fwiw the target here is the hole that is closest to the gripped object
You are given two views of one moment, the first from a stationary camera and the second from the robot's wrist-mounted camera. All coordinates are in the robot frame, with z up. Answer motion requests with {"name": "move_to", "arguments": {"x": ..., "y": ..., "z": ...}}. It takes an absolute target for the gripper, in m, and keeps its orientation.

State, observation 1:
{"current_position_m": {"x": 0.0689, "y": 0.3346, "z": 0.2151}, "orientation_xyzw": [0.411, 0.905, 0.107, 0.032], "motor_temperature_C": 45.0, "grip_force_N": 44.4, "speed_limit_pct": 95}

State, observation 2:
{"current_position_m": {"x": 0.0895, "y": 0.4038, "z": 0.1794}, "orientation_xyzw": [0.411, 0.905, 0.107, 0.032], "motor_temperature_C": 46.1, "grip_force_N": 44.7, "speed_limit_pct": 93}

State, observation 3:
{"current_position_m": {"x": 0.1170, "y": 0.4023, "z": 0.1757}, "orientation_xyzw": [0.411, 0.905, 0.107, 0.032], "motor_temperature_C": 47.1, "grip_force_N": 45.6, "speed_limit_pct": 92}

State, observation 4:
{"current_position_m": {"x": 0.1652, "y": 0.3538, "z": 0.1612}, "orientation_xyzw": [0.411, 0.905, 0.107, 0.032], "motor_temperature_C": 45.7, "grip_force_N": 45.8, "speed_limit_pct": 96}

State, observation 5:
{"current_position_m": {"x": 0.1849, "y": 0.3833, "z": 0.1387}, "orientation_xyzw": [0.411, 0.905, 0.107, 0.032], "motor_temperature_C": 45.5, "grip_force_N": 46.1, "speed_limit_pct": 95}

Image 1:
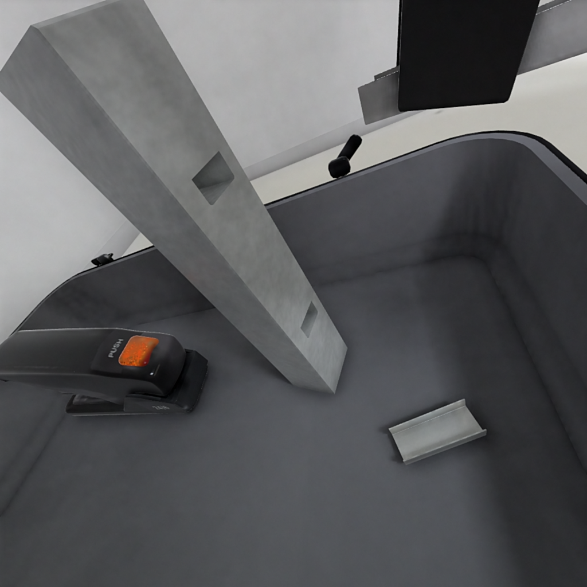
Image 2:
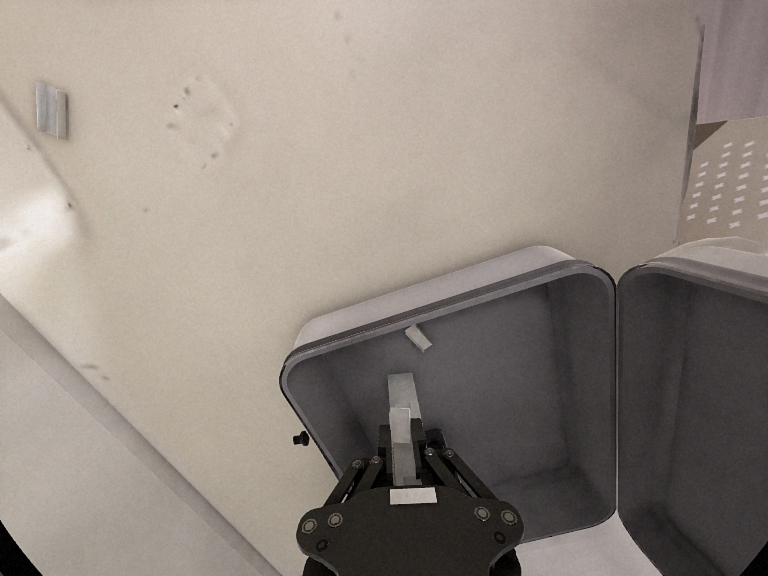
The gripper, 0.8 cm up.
{"name": "move_to", "arguments": {"x": 0.1849, "y": 0.3833, "z": 0.1467}}
